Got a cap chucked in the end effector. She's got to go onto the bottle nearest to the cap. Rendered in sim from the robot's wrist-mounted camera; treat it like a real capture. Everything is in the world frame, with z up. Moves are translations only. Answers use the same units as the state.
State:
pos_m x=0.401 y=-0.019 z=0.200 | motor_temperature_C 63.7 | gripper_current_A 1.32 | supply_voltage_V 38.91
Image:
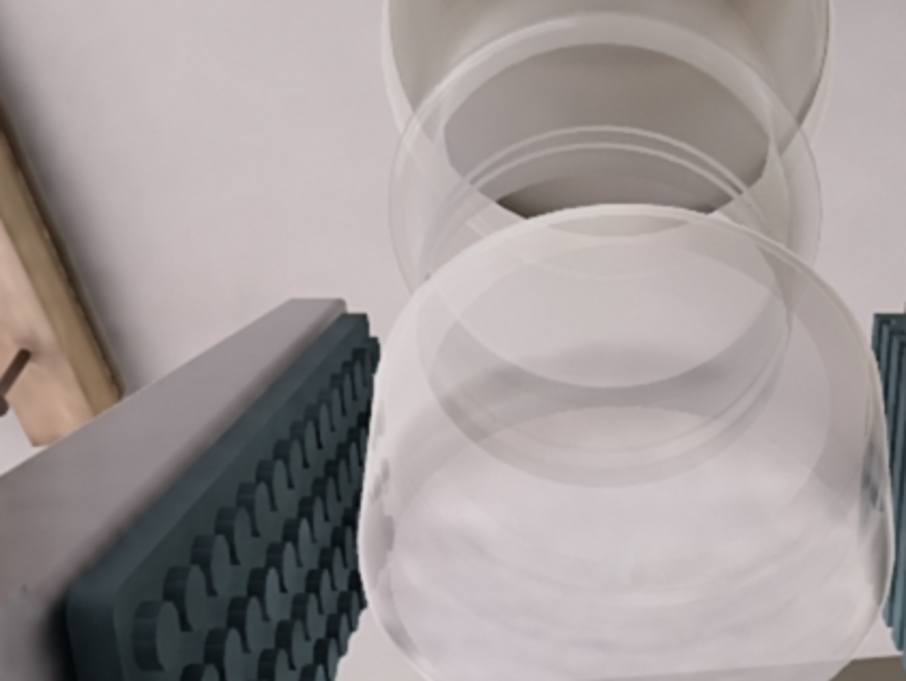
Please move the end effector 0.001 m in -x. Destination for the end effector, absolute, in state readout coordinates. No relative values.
x=0.400 y=-0.019 z=0.200
